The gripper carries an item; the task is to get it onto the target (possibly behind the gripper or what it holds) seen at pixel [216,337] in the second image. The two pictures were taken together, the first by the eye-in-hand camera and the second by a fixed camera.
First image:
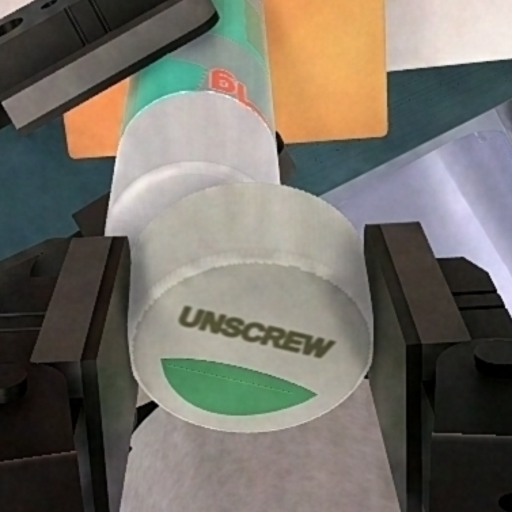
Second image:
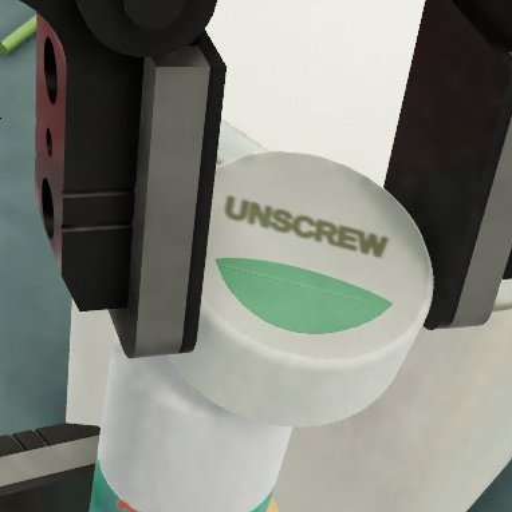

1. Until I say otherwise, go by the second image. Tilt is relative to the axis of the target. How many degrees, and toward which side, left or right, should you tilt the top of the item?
4.6 degrees, left
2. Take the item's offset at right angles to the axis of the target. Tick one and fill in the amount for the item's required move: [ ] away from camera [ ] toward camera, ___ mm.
Toward camera, 1 mm
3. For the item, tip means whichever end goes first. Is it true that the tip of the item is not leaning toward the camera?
Yes
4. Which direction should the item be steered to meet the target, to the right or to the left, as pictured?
It should be steered to the left.
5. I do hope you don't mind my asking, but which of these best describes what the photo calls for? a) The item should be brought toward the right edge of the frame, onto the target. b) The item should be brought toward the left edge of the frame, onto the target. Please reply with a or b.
b
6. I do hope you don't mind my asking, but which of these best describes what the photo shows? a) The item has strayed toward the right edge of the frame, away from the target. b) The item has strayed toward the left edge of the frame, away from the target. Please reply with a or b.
a
